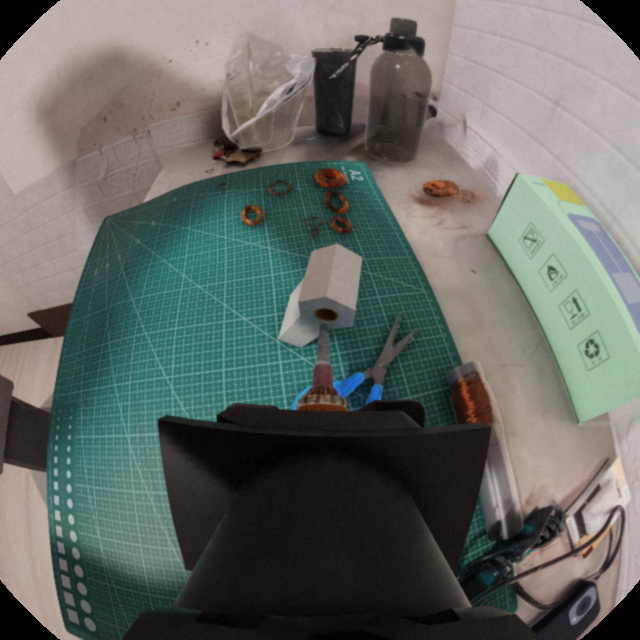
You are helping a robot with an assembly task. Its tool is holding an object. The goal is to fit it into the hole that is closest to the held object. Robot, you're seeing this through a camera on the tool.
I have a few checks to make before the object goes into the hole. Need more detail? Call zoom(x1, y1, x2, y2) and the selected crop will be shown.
zoom(240, 300, 350, 410)
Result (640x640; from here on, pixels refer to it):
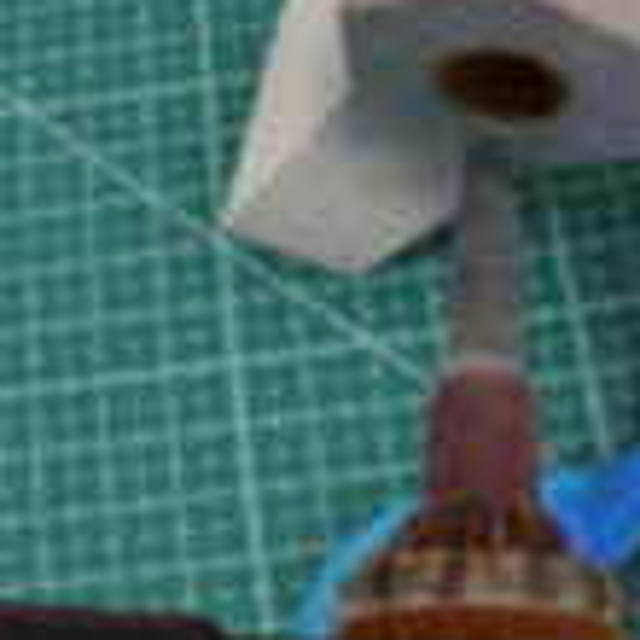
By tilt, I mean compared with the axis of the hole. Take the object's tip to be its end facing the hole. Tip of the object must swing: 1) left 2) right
2
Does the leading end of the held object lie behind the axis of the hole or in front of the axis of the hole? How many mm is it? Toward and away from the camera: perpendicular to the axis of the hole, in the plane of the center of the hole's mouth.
6 mm behind
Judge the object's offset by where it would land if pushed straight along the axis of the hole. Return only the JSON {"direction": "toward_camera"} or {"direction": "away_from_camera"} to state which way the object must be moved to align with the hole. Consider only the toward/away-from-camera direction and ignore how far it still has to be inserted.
{"direction": "toward_camera"}
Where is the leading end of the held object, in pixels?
[487, 145]
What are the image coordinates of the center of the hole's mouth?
[502, 86]
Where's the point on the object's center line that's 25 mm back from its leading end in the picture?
[484, 337]
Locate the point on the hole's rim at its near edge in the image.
[508, 55]
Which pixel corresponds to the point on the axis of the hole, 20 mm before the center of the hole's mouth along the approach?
[472, 234]
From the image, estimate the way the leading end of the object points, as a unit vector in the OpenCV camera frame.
[0.02, -0.87, 0.50]
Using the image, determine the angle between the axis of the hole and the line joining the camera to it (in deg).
59
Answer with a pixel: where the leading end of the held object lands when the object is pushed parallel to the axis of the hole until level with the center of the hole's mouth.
[495, 109]
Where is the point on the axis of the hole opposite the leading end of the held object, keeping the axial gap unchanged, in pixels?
[495, 122]
